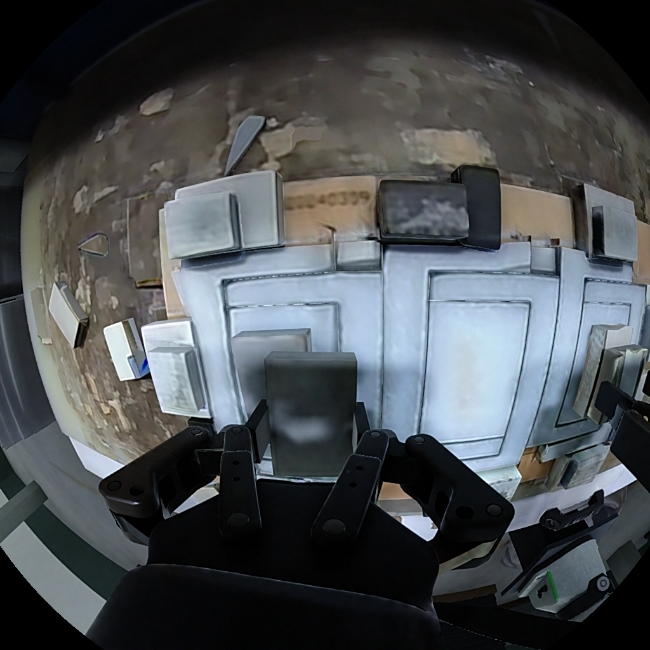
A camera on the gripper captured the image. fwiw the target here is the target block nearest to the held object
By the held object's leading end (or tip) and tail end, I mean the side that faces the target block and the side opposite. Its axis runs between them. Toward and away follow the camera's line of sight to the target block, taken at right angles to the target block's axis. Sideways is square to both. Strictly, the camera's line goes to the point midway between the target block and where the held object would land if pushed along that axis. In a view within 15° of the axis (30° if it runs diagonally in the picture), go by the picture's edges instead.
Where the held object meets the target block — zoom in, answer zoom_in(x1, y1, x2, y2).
zoom_in(130, 180, 450, 500)
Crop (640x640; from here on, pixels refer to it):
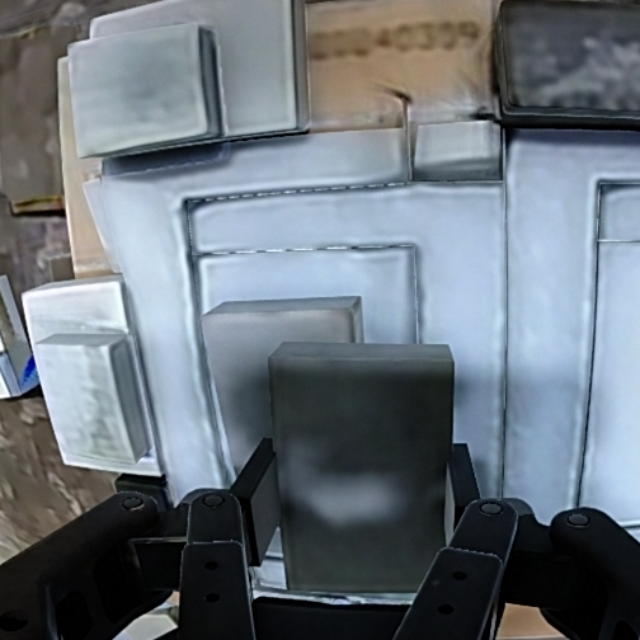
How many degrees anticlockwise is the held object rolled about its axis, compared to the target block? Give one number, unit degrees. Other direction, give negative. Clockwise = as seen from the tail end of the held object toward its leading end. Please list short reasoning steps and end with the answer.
Across its leading end, its midline runs from (287, 460) to (447, 463)
Matched to the target block, that would run from (287, 463) to (447, 459)
So it's rolled about 3° clockwise
Answer: -3
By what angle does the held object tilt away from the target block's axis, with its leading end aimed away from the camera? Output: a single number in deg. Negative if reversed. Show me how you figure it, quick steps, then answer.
Leading end at (366, 463)
10 mm back along its center line: (364, 478)
If it were straight, that would be at (361, 480)
The difference has a component of 3.4 px nearer to the camera
At about 2.74 px/mm, that's 3.4 / 2.74 = 1.2 mm
Its tail end leans asin(1.2 / 10) = 7° that way, so its leading end points further from the camera
Answer: 7
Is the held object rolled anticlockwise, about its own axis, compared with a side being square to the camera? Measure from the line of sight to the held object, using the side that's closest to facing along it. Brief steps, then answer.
Across its leading end, its midline runs from (287, 460) to (447, 463)
Square to the camera, that would run from (287, 449) to (446, 473)
So it's rolled about 9° anticlockwise
Answer: Yes
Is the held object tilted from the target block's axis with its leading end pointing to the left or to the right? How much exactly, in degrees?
Left, 3°
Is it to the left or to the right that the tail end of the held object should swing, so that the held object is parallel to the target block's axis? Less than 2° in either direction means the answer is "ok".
Left
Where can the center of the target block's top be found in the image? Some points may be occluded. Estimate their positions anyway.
(287, 427)
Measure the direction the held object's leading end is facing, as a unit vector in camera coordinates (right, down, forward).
[0.03, -0.15, 0.99]
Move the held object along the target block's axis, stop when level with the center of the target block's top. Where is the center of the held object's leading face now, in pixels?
(372, 444)
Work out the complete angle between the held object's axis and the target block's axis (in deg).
8°
